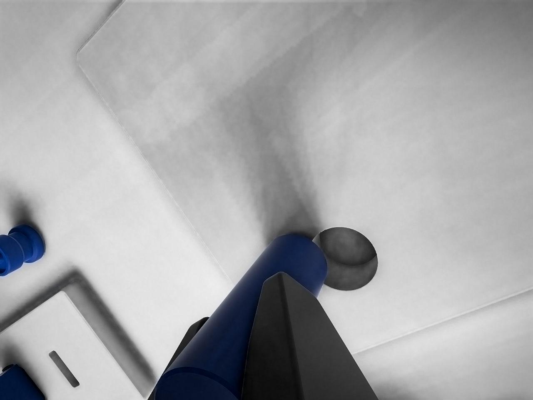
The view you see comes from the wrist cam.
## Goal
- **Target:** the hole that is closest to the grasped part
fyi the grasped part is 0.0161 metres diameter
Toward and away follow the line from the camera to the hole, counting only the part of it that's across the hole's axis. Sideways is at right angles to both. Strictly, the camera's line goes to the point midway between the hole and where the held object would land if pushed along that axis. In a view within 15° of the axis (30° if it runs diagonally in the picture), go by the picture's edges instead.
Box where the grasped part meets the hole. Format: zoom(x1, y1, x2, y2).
zoom(110, 80, 430, 400)
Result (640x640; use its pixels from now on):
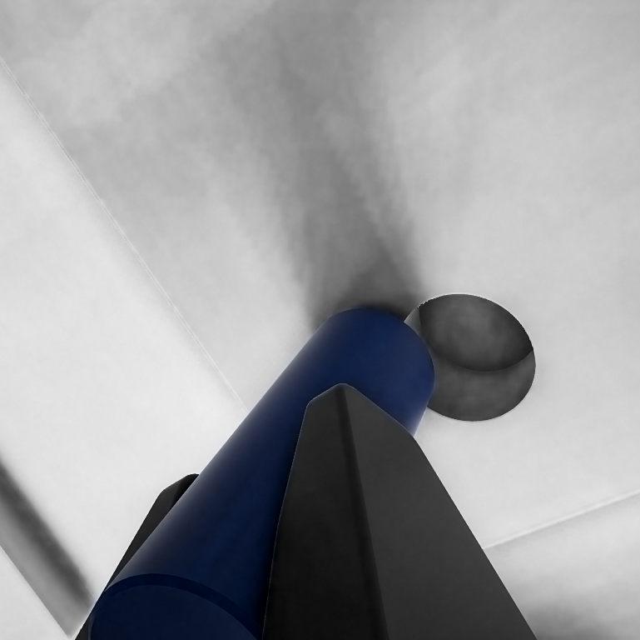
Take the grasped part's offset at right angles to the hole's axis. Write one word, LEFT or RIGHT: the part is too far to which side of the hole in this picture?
LEFT
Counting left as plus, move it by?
-9.7 mm
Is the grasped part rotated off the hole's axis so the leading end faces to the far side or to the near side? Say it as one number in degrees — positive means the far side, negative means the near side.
0.4
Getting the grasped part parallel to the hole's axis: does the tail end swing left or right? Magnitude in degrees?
0.4° right
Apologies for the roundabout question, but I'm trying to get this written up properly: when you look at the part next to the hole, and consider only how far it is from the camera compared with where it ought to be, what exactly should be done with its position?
Move it closer to the camera
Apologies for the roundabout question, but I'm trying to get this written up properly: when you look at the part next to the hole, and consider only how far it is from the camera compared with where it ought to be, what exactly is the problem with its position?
It's too far from the camera
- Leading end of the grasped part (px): (370, 368)
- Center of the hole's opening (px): (463, 359)
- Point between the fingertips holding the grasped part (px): (281, 466)
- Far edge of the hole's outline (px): (436, 412)
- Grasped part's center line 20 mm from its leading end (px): (318, 453)
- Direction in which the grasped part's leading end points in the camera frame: [0.33, -0.30, 0.90]
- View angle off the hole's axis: 27.6°
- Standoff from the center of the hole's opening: 2.9 mm
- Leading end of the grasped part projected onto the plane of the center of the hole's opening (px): (376, 357)
